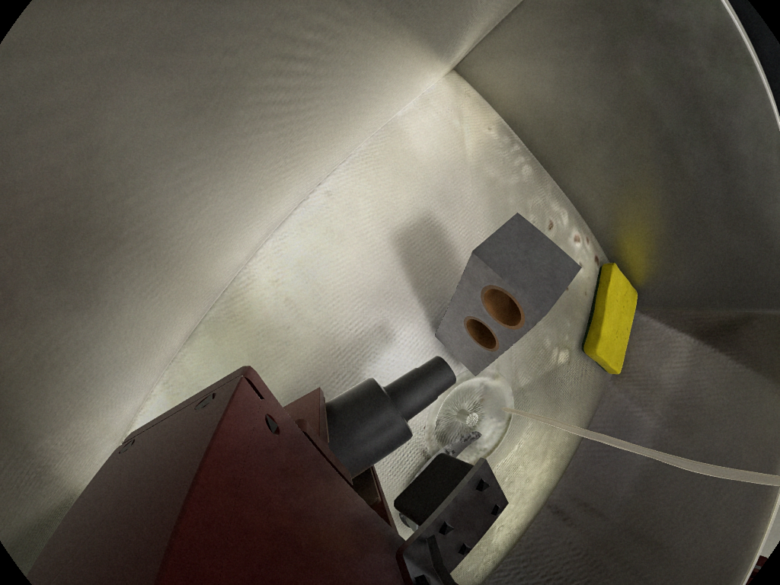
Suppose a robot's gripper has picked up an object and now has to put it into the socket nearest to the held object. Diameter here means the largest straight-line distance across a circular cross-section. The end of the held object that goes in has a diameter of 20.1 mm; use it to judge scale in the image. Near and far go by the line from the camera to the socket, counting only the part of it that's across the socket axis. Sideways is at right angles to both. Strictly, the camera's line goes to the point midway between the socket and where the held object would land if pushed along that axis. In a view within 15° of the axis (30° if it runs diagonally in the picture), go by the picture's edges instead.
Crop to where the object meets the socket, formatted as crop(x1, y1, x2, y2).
crop(300, 260, 530, 490)
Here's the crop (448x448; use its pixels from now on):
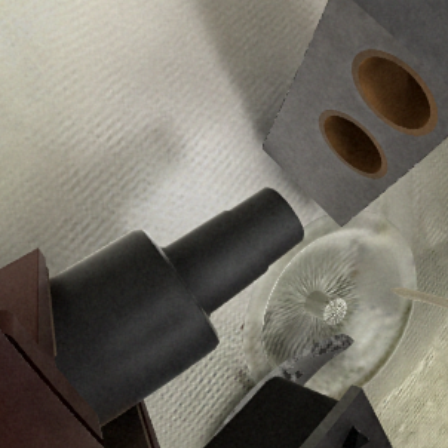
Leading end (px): (285, 212)
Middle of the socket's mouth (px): (352, 145)
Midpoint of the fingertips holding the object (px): (53, 341)
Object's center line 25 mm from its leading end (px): (206, 267)
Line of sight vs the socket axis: 63 deg
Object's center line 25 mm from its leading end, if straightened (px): (215, 277)
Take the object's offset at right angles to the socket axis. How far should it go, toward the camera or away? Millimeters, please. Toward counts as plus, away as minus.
-8.5 mm
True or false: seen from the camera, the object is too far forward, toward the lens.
True
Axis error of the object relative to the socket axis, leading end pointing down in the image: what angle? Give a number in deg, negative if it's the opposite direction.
8
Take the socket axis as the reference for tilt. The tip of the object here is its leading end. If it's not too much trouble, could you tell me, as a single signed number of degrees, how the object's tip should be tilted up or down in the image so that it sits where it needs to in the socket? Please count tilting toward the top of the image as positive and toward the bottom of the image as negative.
+8°
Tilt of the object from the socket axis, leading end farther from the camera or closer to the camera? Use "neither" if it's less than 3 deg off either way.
Closer
